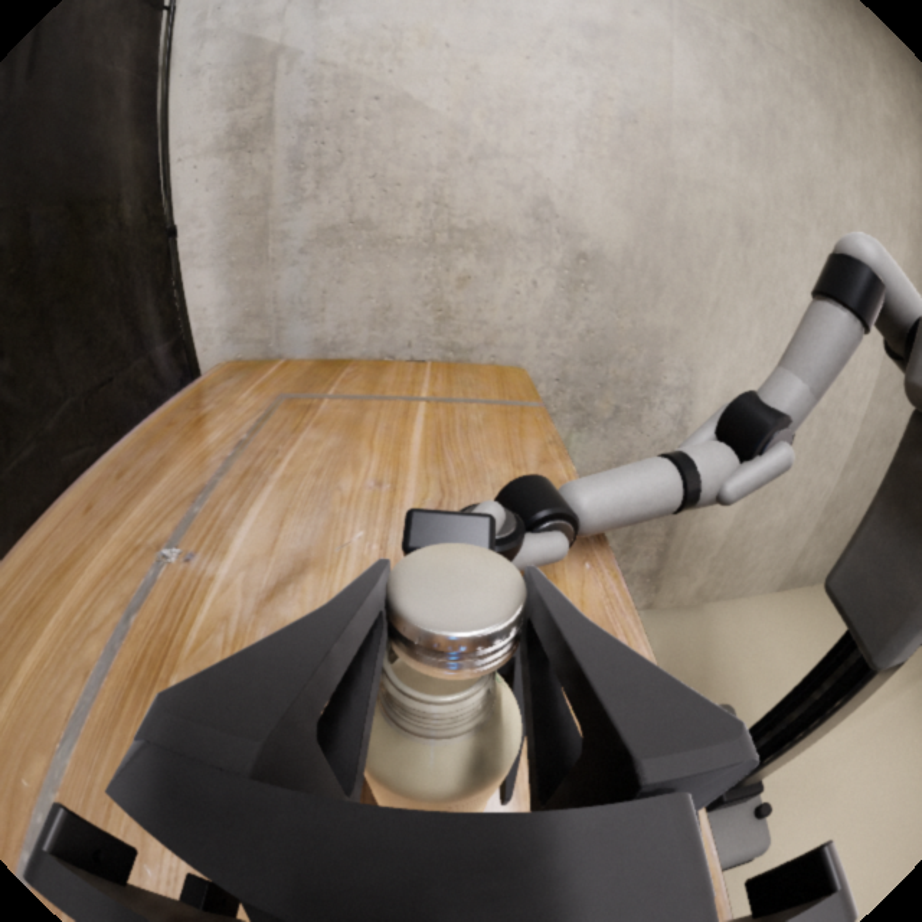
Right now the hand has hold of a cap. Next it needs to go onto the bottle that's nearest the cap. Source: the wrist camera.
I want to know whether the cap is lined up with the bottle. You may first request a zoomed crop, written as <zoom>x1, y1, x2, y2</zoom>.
<zoom>360, 560, 620, 820</zoom>
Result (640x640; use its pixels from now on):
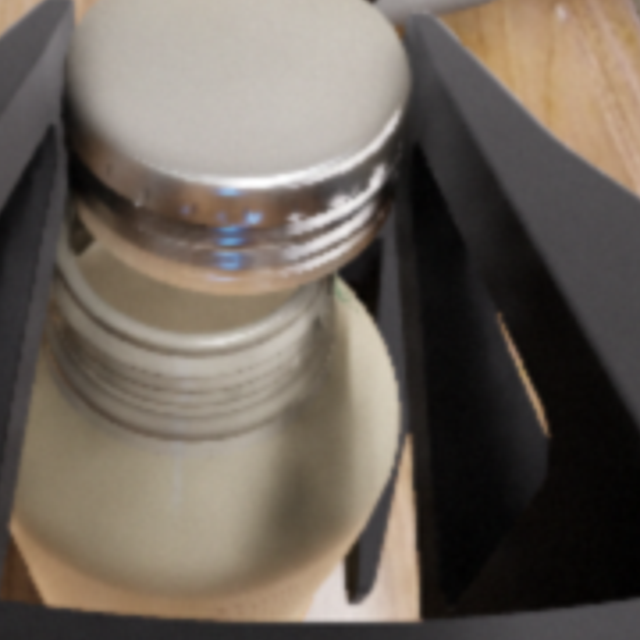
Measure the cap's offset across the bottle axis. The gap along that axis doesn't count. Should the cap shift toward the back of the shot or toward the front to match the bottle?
Toward the front
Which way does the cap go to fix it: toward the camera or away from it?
Toward the camera, 6 mm.
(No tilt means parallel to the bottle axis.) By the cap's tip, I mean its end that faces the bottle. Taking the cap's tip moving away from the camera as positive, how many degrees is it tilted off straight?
-5°
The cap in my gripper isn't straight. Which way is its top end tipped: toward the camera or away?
Away from the camera.
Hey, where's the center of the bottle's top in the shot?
(193, 223)
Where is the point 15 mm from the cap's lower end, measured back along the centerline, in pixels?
(237, 69)
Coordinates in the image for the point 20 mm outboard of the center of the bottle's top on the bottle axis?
(198, 118)
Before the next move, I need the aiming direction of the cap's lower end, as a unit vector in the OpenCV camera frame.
[-0.05, 0.90, 0.43]
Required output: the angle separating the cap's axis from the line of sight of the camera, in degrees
42°
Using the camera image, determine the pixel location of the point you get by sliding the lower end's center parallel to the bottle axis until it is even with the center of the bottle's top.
(230, 184)
